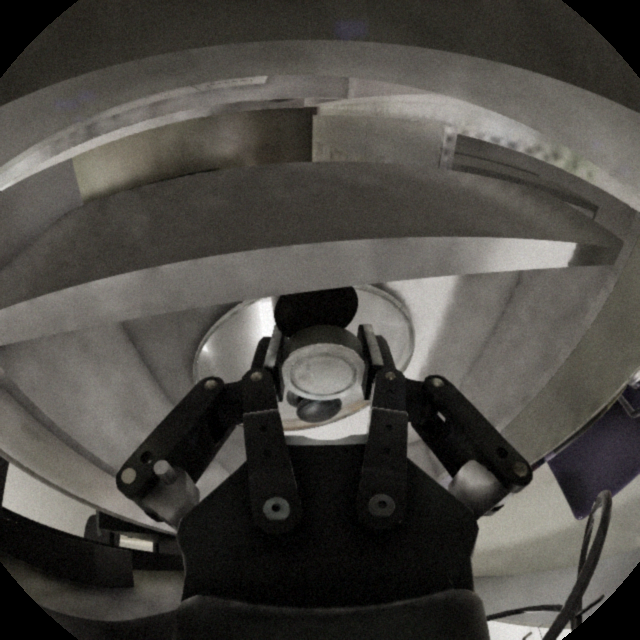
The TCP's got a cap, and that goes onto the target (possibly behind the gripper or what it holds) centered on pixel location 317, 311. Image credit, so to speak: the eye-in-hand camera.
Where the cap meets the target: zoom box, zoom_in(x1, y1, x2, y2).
zoom_in(240, 270, 420, 450)
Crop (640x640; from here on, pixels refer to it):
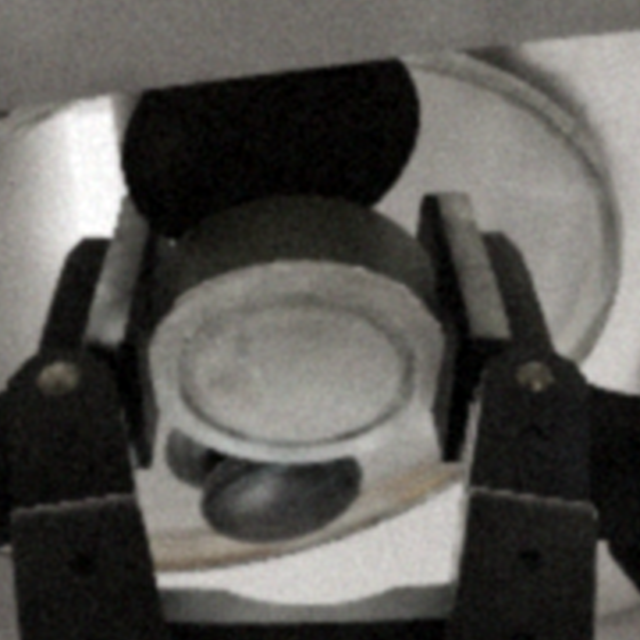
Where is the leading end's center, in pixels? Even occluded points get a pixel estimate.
(295, 306)
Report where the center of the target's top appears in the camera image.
(274, 148)
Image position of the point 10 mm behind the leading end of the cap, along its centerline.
(296, 360)
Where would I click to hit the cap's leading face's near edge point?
(259, 199)
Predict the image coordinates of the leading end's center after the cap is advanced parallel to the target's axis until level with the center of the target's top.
(280, 262)
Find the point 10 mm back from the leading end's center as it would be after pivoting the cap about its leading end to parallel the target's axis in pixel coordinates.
(313, 361)
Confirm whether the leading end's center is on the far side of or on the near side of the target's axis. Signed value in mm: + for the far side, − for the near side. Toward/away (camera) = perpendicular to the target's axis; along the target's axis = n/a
21.6
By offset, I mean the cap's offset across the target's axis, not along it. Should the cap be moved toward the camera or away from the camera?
toward the camera
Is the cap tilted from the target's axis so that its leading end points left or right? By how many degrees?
11.5 degrees right
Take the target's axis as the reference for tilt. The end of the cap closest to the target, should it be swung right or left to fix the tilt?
It should be swung left.
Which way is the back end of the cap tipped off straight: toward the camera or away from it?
The back end is tipped toward the camera.
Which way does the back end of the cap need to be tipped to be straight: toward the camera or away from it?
The back end needs to be tipped away from the camera.
